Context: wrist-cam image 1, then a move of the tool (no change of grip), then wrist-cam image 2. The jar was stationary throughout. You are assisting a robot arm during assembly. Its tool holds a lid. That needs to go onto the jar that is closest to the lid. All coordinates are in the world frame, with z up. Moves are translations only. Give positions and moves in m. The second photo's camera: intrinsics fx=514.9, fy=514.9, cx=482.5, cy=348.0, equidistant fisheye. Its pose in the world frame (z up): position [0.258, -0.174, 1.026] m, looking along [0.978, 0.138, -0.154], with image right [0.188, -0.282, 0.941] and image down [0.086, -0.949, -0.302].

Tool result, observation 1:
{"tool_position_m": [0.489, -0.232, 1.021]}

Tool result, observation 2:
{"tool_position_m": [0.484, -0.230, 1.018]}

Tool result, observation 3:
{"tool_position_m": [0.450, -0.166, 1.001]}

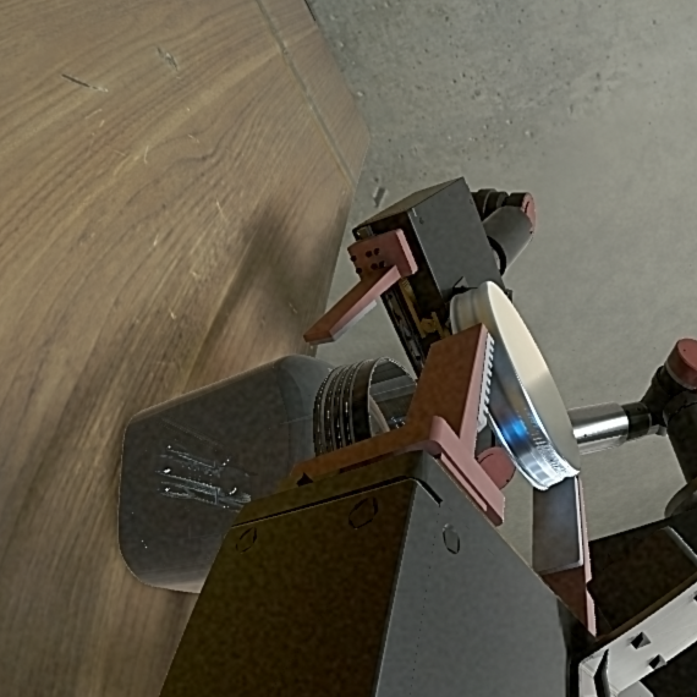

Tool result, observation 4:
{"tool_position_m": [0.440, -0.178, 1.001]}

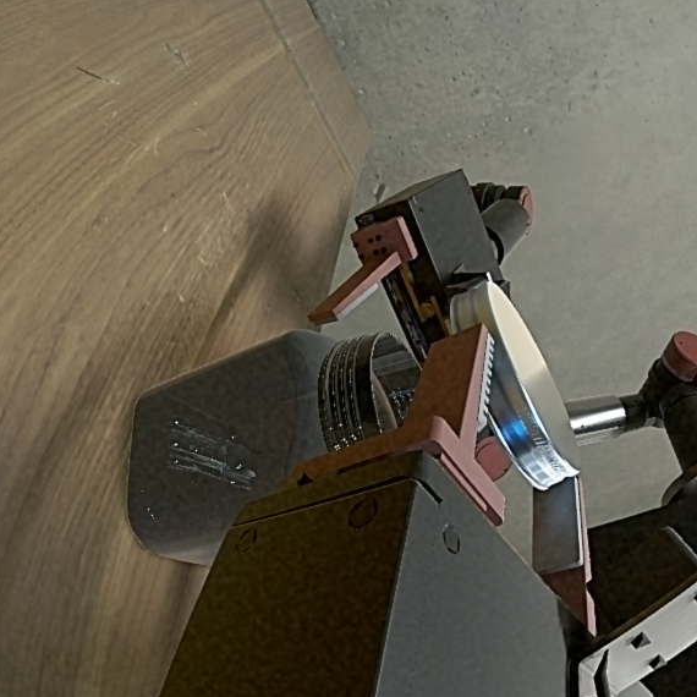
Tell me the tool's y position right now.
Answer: -0.178 m
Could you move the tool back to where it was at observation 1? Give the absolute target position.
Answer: [0.489, -0.232, 1.021]
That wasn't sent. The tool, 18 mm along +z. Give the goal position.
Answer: [0.440, -0.178, 1.019]
